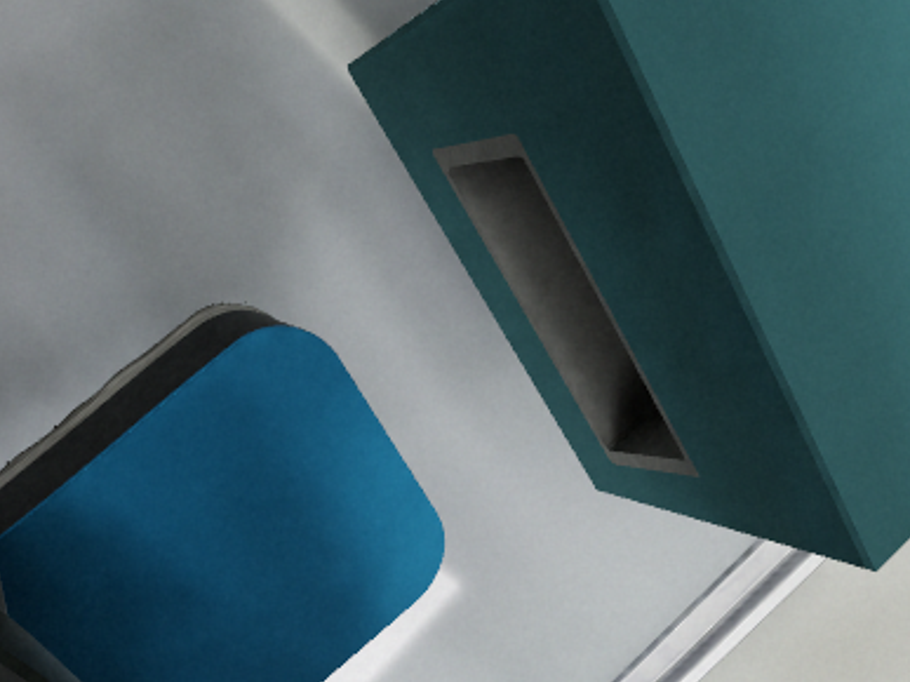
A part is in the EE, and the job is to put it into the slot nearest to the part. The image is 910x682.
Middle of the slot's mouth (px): [568, 319]
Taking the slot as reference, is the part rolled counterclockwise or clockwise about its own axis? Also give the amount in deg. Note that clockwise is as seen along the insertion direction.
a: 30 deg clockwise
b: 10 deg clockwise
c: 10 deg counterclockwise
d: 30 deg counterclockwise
b
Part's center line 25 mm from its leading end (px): [232, 531]
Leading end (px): [367, 420]
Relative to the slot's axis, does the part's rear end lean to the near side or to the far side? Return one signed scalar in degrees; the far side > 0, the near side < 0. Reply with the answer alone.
1
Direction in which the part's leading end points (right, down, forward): [0.76, -0.63, 0.17]
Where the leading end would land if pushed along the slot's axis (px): [533, 284]
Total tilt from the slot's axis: 1 deg
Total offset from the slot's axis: 7.5 mm
